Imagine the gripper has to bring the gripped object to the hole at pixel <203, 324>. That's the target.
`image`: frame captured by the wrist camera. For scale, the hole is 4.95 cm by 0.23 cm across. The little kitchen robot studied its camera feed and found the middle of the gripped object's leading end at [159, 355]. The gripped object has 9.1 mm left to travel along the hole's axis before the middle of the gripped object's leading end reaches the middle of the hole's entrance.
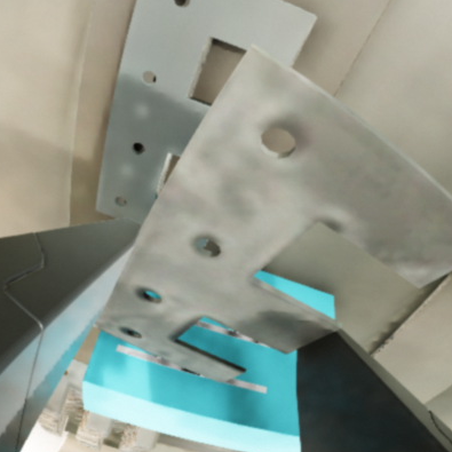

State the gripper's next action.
Tilt the gripped object's back end 11° left and 5° to the far side, pivoting on its leading end. Twist it 3° counterclockwise, as seen from its back end. Move the gripped object 9.4 mm right and 25.2 mm to the far side. Then slide it straight in.

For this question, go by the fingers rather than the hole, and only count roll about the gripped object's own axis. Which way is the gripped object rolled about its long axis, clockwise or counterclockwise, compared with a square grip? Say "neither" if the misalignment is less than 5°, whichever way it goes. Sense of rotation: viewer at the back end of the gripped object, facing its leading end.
neither
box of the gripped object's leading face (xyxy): [92, 322, 221, 383]
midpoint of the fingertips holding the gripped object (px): [235, 287]
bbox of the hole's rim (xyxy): [142, 303, 261, 344]
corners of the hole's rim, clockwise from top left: [144, 303], [261, 339], [260, 344], [142, 308]
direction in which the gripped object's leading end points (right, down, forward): [-0.49, 0.43, 0.76]
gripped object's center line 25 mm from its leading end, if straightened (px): [174, 319]
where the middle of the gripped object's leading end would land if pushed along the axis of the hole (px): [154, 365]
